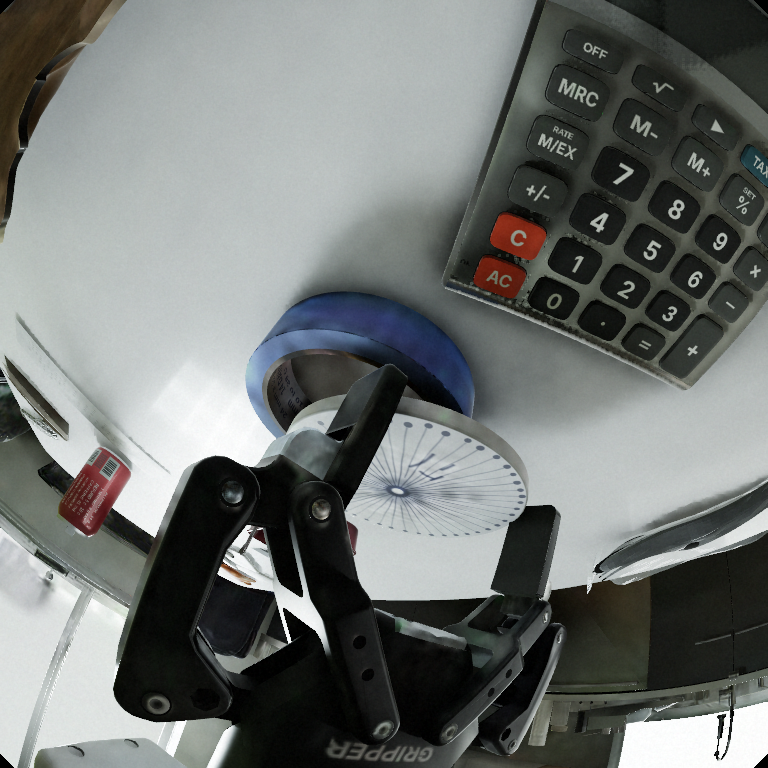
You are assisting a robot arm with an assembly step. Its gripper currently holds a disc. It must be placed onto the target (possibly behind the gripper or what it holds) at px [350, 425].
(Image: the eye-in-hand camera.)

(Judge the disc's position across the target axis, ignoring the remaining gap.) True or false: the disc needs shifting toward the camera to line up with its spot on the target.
True
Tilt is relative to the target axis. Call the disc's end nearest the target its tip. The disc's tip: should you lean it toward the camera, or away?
away
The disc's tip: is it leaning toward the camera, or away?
toward
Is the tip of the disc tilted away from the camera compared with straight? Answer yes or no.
no
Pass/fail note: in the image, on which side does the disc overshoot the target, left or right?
Right
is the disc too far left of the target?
no
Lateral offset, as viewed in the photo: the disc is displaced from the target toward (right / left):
Right
